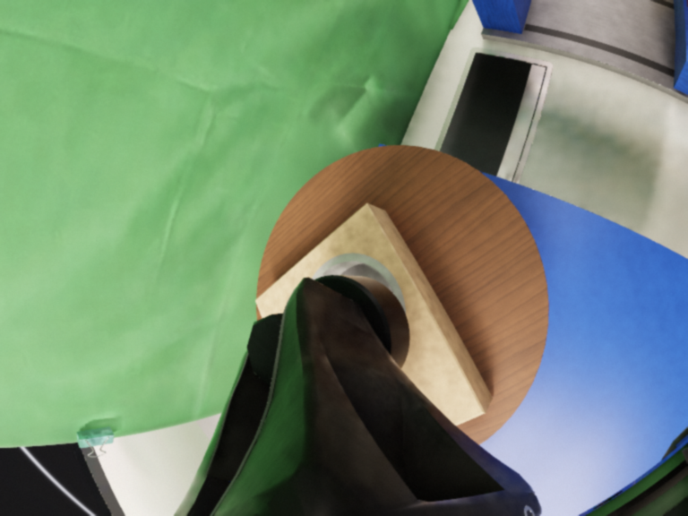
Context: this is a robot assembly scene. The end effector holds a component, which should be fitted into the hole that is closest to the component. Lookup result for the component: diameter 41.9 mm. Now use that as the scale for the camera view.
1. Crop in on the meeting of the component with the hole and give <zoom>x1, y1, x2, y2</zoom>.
<zoom>220, 166, 570, 516</zoom>
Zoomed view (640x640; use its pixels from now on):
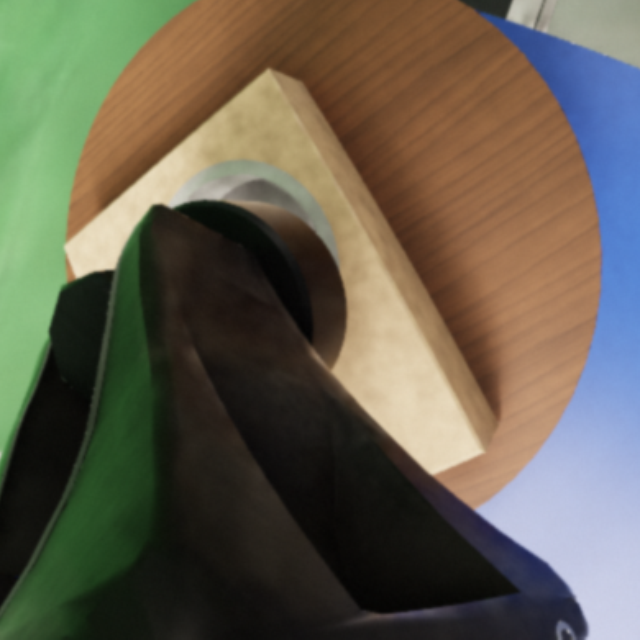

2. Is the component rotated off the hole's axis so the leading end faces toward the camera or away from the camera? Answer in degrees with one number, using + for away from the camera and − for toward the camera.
0

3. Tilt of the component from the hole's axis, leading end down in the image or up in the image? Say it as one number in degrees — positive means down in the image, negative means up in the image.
-1

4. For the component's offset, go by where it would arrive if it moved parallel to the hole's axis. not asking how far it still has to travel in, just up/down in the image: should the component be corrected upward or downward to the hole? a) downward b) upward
b

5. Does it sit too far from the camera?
No.

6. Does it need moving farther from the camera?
Yes.
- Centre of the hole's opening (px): [236, 271]
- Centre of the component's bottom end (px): [250, 307]
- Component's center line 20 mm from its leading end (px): [188, 321]
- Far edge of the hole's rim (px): [163, 284]
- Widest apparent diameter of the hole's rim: 192 px
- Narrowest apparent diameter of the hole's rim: 161 px
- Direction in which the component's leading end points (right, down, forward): [0.56, 0.06, 0.82]
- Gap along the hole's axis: 11.8 mm
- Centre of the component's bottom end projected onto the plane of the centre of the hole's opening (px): [280, 300]
